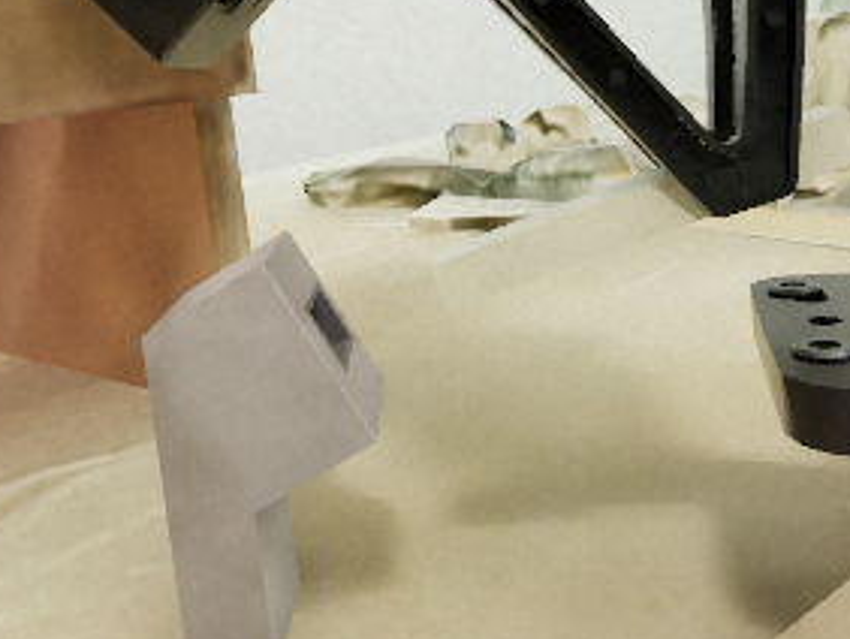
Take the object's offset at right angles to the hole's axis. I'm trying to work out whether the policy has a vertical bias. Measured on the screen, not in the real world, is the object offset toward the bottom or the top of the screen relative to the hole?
Bottom
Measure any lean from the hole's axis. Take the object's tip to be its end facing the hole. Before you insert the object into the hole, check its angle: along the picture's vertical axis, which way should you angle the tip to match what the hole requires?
Down
